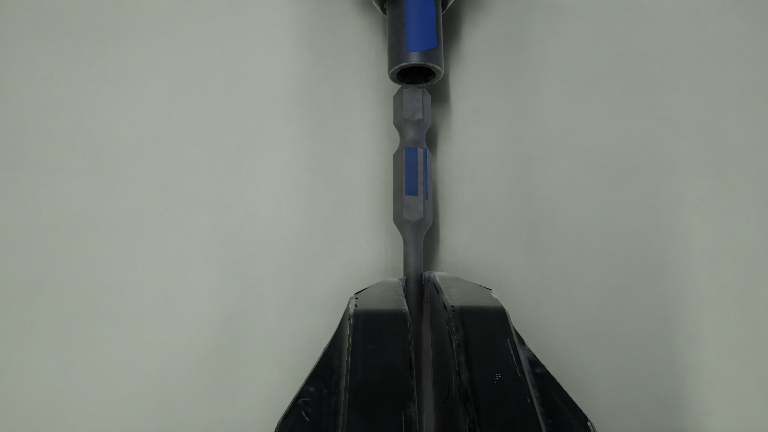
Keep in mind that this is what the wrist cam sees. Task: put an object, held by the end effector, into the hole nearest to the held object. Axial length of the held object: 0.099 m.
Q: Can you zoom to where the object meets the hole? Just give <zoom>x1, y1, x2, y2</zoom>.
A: <zoom>300, 0, 570, 270</zoom>
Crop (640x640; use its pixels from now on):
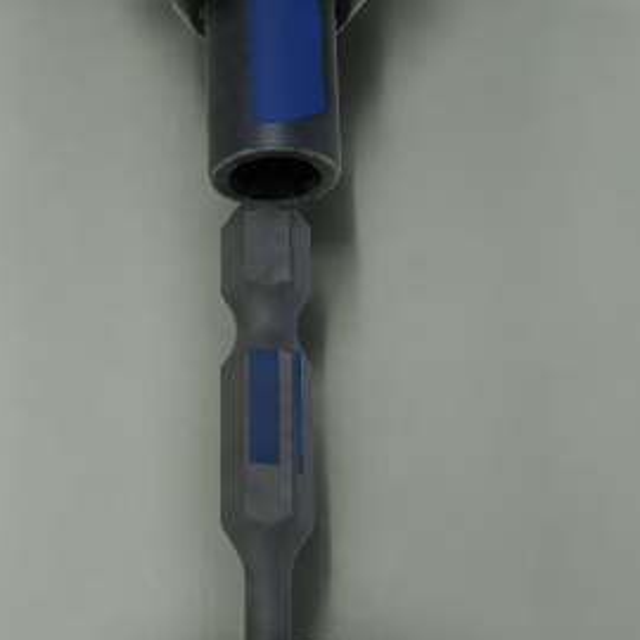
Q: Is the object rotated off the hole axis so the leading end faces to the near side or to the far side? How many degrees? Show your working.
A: Leading end at [265, 216]
30 mm back along its center line: [268, 586]
If it were straight, that would be at [275, 588]
The difference has a component of 1.8 px to the near side
At about 2.28 px/mm, that's 1.8 / 2.28 = 0.8 mm
Its back end leans asin(0.8 / 30) = 2° that way, so its leading end points to the far side
Answer: 2° to the far side
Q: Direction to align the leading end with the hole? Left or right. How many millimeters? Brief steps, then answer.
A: Leading end at [265, 216], hole at [275, 179]
Gap along the axis ≈ 1.7 mm
Pushed straight in, it lands at [264, 196]
Its miss has a component of 10.6 px left
Scale that way ≈ 12.72 px/mm
Offset = 10.6 / 12.72 = 0.8 mm
Answer: 0.8 mm right
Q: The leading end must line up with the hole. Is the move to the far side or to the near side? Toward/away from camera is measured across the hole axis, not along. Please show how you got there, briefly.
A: Leading end at [265, 216], hole at [275, 179]
Gap along the axis ≈ 1.7 mm
Pushed straight in, it lands at [264, 196]
Its miss has a component of 16.8 px to the far side
Scale that way ≈ 5.56 px/mm
Offset = 16.8 / 5.56 = 3.0 mm
Answer: near side
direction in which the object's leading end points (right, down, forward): [0.00, -0.97, 0.25]
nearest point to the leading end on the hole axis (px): [275, 199]
